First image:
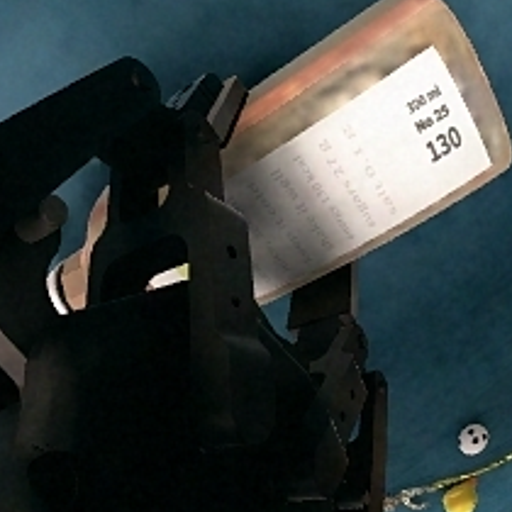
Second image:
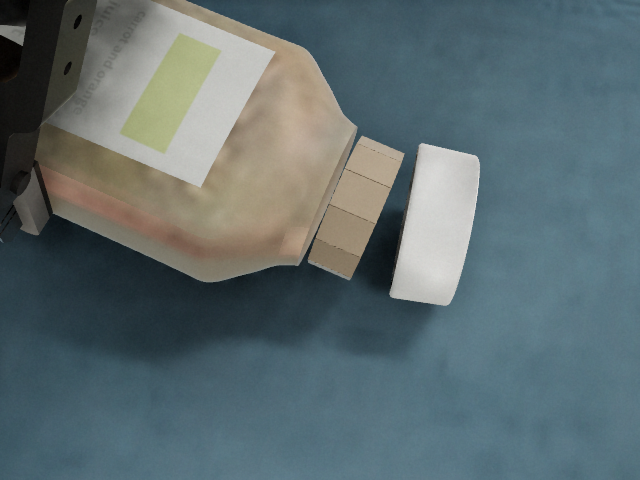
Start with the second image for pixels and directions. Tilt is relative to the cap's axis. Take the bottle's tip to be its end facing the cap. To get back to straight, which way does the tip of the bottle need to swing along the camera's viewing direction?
Toward the camera
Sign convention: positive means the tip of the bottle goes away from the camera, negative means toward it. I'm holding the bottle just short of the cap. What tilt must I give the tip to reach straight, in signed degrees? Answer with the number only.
-2.4
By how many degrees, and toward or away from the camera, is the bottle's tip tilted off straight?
2.4 degrees, away from the camera.
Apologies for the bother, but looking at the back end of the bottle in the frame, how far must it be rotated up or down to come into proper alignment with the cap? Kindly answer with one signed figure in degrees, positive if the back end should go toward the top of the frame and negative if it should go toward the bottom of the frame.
-12.4°
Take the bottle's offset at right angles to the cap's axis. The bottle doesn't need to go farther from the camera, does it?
Yes, it does.
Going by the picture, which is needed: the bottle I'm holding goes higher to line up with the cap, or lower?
higher
